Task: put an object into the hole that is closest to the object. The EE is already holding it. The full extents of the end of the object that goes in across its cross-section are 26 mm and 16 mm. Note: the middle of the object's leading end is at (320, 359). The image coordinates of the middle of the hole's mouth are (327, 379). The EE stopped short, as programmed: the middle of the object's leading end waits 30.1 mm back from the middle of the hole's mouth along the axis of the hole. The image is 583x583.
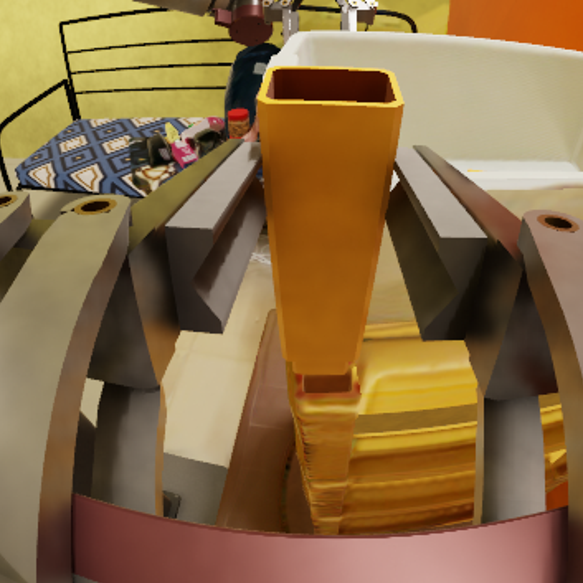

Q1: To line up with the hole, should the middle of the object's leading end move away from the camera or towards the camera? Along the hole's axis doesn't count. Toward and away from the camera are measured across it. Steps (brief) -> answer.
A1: Leading end at (320, 359), hole at (327, 379)
Gap along the axis ≈ 30.1 mm
Pushed straight in, it lands at (320, 389)
Its miss has a component of 10.1 px towards the camera
Scale that way ≈ 1.53 px/mm
Offset = 10.1 / 1.53 = 6.6 mm
Answer: away
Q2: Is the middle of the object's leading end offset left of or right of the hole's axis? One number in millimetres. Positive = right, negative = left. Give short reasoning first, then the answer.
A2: Leading end at (320, 359), hole at (327, 379)
Gap along the axis ≈ 30.1 mm
Pushed straight in, it lands at (320, 389)
Its miss has a component of 6.9 px left
Scale that way ≈ 1.83 px/mm
Offset = 6.9 / 1.83 = 3.8 mm
Answer: -3.8
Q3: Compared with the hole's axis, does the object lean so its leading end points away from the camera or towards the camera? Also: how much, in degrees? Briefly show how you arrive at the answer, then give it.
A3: If it were straight, the object would be seen about 34° from end-on
It's seen about 27° from end-on
Its rear end leans 34 - 27 = 7° towards the camera, so its leading end points away from the camera
Answer: 7 deg away
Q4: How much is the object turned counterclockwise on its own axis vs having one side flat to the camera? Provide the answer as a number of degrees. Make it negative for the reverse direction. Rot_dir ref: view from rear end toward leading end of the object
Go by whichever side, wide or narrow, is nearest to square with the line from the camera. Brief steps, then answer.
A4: Across its leading end, its midline runs from (293, 359) to (346, 360)
Square to the camera, that would run from (293, 358) to (346, 360)
So it's rolled about 1° counterclockwise
Answer: 1
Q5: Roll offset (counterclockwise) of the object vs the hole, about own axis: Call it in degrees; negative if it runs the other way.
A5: -2
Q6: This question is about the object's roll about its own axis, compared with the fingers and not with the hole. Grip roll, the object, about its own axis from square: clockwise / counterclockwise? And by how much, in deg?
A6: 1 deg counterclockwise
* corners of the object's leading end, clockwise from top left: (294, 345), (346, 346), (347, 374), (292, 373)
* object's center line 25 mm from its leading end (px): (321, 334)
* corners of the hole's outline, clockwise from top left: (302, 367), (350, 366), (353, 392), (302, 393)
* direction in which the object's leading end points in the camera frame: [-0.04, 0.75, 0.66]
